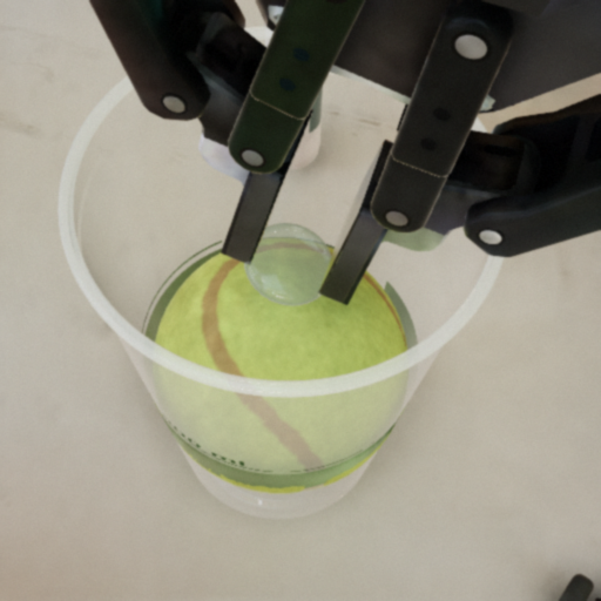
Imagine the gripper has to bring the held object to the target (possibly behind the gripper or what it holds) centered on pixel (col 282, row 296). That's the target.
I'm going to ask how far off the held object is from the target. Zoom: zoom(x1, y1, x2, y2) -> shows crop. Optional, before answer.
zoom(210, 210, 360, 360)
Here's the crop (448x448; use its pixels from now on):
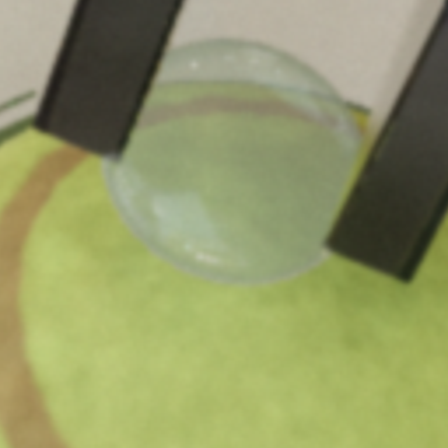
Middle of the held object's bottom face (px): (226, 179)
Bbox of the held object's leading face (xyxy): [100, 67, 351, 293]
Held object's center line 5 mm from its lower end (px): (240, 147)
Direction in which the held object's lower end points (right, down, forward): [-0.22, 0.46, 0.86]
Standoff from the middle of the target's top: 8 mm
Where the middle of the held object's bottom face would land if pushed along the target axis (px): (225, 236)
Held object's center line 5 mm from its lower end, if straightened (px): (227, 142)

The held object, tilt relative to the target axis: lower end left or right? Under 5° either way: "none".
Left

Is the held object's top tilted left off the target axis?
No

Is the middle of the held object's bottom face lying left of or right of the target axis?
Right

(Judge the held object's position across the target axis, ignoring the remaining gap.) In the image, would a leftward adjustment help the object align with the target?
Yes

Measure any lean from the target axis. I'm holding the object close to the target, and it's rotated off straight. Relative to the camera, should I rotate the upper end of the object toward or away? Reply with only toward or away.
away

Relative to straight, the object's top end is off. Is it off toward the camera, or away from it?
toward

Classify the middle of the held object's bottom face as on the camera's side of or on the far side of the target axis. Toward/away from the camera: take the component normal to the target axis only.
Far side

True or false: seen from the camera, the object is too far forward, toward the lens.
False
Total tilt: 12°
